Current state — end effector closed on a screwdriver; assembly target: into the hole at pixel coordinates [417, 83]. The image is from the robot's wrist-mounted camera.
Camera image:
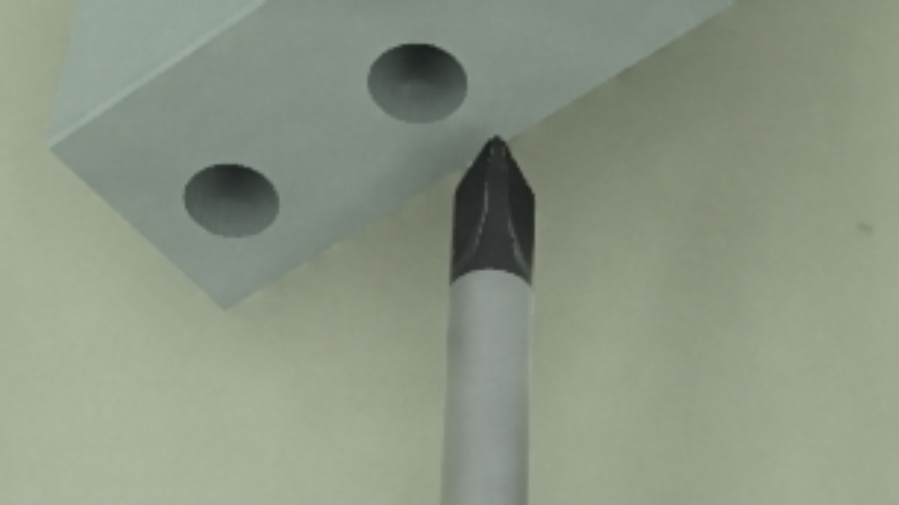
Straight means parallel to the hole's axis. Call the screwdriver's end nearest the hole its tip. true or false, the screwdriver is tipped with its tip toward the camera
true

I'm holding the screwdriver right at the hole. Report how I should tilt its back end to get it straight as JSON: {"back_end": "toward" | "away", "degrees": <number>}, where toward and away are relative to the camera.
{"back_end": "toward", "degrees": 11}

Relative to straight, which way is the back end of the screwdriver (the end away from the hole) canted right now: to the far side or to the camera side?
Far side

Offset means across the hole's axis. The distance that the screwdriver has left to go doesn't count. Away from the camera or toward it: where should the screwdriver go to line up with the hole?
Toward it

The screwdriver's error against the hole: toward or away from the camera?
Away

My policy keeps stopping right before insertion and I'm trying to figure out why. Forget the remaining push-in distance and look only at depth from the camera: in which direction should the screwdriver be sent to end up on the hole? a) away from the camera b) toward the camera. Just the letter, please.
b

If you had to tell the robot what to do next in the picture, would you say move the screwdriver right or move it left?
I'd say move it left.

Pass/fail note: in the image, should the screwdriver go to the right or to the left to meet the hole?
To the left
